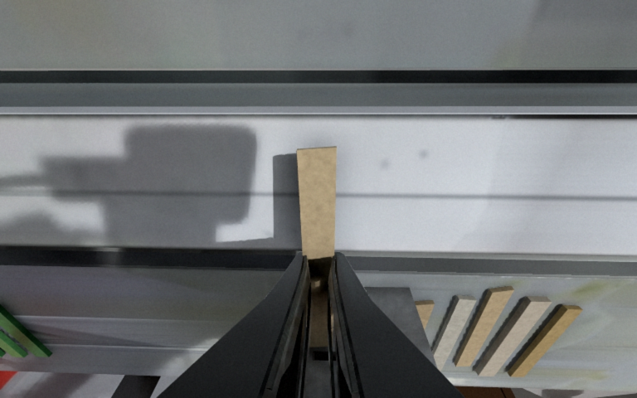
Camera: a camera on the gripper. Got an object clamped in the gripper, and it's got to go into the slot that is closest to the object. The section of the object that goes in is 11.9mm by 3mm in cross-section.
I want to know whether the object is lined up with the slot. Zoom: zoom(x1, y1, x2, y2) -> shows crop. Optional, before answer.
zoom(260, 260, 370, 370)
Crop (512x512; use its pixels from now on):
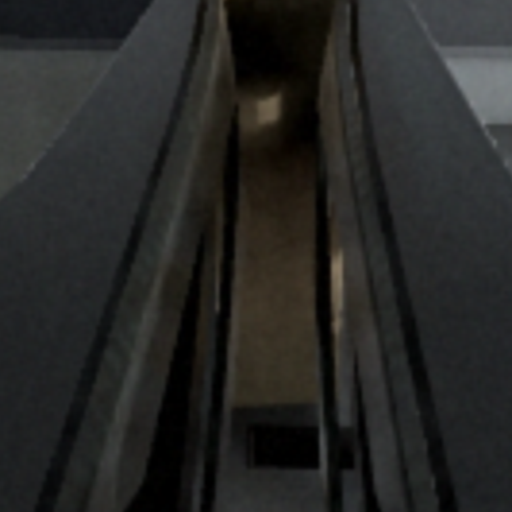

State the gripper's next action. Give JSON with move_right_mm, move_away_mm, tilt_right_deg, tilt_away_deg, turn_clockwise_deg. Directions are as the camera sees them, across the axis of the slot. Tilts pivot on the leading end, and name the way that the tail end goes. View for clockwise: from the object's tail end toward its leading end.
{"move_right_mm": 3.3, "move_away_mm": -3.6, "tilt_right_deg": 0, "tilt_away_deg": -10, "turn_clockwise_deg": 0}
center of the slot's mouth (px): [315, 447]
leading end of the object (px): [280, 394]
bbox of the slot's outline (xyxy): [250, 425, 380, 469]
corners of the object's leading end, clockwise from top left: [224, 379], [338, 381], [338, 409], [222, 407]
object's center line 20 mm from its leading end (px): [276, 240]
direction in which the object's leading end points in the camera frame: [0.02, 0.93, 0.36]
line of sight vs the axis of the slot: 26 degrees
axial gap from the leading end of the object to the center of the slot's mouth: 3 mm
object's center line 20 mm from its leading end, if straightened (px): [277, 274]
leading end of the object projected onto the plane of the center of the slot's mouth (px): [281, 408]
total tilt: 10 degrees
